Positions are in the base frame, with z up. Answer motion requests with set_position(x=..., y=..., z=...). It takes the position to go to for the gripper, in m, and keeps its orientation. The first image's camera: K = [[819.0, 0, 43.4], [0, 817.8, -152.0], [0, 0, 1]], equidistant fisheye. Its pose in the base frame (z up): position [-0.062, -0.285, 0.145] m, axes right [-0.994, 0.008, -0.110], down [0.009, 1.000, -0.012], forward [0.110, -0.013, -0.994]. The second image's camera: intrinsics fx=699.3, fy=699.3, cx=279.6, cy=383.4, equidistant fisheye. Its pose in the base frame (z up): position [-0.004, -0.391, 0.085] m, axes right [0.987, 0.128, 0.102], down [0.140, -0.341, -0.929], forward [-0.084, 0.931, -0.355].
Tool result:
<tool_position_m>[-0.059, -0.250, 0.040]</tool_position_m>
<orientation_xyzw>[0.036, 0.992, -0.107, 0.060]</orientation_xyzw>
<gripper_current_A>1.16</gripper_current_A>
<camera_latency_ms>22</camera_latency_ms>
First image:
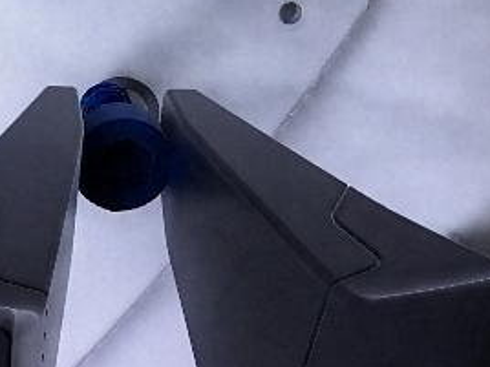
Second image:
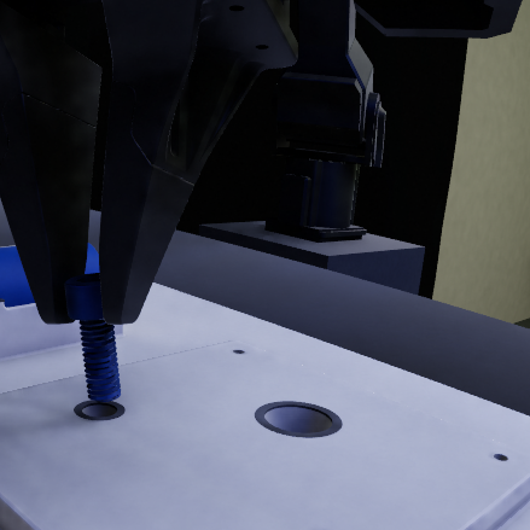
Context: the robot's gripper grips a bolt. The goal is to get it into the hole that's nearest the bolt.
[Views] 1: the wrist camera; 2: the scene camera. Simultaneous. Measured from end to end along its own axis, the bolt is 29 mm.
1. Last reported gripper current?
1.16 A
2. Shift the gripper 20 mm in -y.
set_position(x=-0.059, y=-0.270, z=0.040)
